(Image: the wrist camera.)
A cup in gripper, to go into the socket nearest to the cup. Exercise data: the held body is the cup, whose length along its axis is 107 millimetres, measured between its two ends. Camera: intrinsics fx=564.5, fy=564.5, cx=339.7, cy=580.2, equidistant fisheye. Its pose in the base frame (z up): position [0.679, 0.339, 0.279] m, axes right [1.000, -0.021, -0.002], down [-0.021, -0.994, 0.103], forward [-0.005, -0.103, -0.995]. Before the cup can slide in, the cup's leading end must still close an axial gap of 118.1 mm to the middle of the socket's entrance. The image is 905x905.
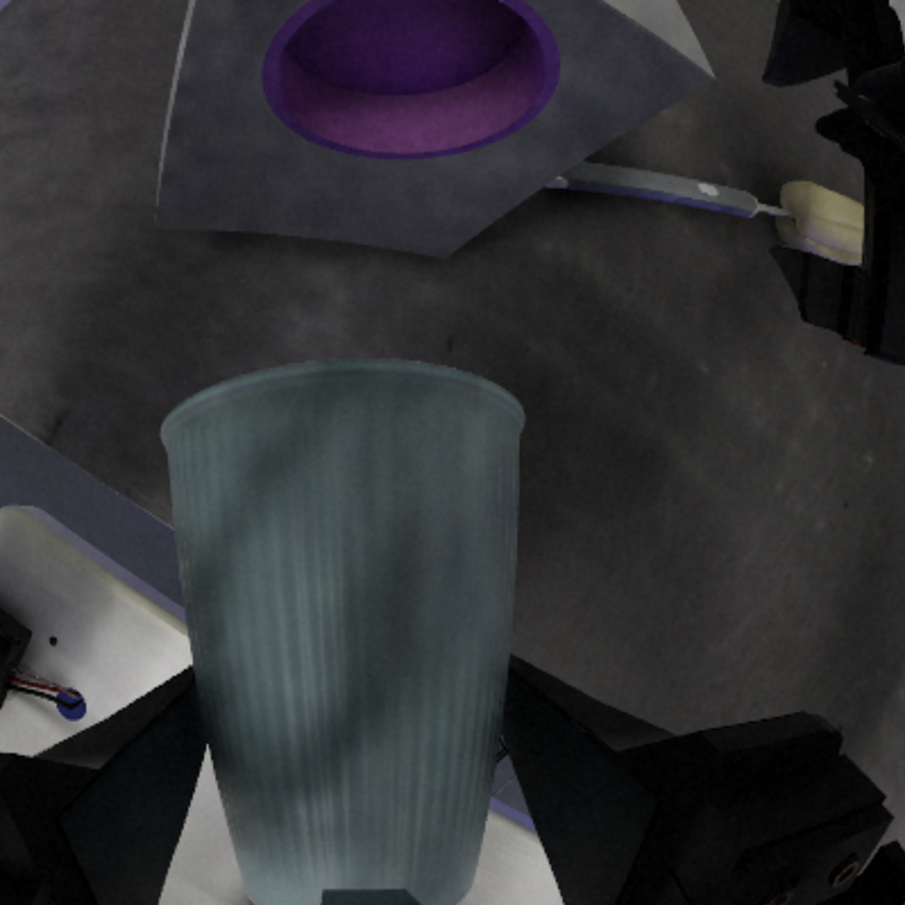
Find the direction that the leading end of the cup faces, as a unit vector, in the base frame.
[-0.02, 0.99, -0.13]
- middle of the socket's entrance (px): (411, 79)
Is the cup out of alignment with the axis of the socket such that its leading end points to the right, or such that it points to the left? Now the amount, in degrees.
left, 1 degree
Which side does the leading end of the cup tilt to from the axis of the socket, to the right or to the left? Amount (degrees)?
left, 1 degree
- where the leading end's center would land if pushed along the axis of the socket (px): (322, 59)
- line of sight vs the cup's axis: 73 degrees
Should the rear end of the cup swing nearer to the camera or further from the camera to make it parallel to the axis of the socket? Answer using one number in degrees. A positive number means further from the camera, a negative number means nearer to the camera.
8
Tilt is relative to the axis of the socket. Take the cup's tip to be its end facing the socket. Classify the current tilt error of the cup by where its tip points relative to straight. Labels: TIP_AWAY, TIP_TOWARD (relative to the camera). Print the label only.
TIP_AWAY
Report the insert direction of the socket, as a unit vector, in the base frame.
[-0.02, 1.00, 0.00]
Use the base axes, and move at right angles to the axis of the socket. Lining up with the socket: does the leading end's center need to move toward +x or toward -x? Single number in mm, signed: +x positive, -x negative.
27.1
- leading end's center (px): (340, 430)
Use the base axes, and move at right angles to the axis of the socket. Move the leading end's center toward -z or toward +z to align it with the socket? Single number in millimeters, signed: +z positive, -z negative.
-9.9
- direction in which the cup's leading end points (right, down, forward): [-0.04, -1.00, 0.03]
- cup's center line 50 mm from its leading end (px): (349, 648)
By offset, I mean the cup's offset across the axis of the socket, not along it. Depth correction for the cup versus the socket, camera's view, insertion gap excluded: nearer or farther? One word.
farther
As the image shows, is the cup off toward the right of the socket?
No
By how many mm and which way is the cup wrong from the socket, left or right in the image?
25.9 mm left
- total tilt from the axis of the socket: 8 degrees
